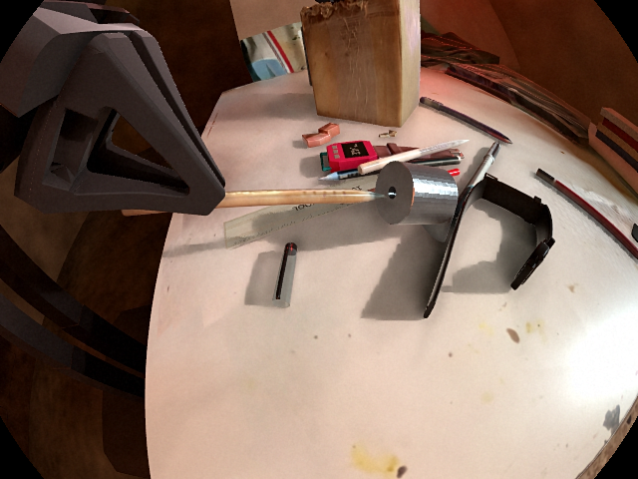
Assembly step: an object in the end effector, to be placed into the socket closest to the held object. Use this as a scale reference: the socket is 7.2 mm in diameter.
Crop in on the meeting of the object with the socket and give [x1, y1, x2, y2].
[320, 140, 420, 240]
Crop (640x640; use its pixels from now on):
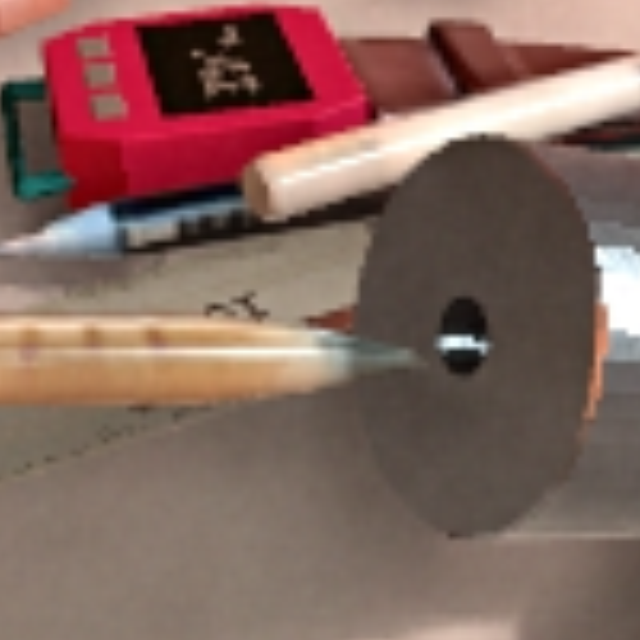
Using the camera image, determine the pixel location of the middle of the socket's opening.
x=462, y=336
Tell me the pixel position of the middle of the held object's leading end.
x=424, y=360
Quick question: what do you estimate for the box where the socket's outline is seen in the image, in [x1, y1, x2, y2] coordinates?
[438, 295, 488, 377]
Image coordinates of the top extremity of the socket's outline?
x=464, y=295
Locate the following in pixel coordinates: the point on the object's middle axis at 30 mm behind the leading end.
x=110, y=358
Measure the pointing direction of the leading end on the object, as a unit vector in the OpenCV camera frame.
[0.94, -0.07, 0.33]
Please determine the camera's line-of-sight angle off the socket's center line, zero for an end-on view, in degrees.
53°
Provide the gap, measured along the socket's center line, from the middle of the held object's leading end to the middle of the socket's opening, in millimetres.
3 mm
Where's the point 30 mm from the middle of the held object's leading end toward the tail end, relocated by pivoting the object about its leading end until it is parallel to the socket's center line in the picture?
x=112, y=348
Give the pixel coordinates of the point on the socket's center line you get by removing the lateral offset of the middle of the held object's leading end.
x=437, y=334
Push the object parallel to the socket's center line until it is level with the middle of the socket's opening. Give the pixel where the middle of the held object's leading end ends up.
x=449, y=361
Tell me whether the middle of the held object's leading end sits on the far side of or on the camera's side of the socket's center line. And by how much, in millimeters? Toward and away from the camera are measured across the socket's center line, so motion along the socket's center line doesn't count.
far side, 2 mm
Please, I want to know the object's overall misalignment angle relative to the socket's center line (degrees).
2°
